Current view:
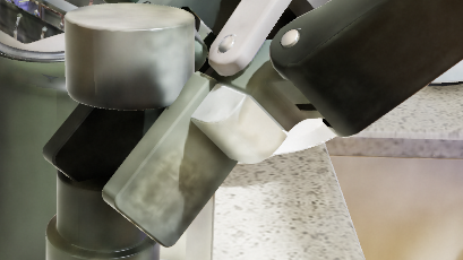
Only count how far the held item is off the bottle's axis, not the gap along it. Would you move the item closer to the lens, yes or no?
No

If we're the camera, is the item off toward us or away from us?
toward us

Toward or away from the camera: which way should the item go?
Away from the camera

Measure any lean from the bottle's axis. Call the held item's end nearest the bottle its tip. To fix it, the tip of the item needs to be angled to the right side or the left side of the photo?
It needs to be angled to the left side.

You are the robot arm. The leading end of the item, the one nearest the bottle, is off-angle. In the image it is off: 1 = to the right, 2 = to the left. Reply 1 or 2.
1

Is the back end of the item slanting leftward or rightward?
It slants leftward.

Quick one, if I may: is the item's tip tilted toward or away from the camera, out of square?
Toward

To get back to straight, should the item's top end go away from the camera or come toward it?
Toward

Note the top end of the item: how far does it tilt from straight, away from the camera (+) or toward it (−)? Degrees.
8°

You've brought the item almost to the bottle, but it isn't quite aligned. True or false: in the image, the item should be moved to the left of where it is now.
True

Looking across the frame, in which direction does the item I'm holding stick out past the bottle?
To the right.

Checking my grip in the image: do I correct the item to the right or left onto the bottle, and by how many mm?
Left, 6 mm
